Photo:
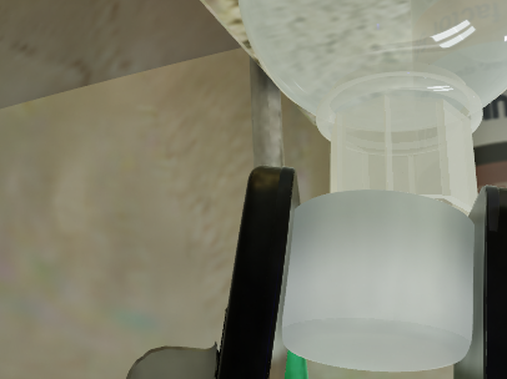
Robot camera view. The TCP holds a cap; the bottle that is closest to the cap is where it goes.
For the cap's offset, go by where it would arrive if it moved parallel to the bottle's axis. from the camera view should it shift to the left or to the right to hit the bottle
to the right
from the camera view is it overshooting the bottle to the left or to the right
to the left
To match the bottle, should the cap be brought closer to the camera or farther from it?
Farther
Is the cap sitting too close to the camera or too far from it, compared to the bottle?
Too close
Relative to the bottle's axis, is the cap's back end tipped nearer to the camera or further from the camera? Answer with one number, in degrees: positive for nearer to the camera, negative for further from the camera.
+6
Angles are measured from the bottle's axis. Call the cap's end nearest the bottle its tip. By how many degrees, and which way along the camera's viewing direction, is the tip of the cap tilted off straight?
6° away from the camera
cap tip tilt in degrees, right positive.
5
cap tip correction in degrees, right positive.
-5
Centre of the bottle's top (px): [403, 219]
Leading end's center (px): [382, 232]
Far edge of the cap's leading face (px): [383, 266]
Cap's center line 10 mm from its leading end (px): [378, 293]
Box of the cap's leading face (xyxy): [287, 188, 477, 266]
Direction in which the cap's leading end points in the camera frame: [0.05, -0.83, 0.56]
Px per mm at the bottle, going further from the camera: 2.0
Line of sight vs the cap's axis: 66°
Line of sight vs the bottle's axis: 71°
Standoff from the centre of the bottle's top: 2.6 mm
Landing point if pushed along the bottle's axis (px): [381, 216]
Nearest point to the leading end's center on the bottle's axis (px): [404, 235]
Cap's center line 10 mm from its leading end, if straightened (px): [384, 295]
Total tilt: 8°
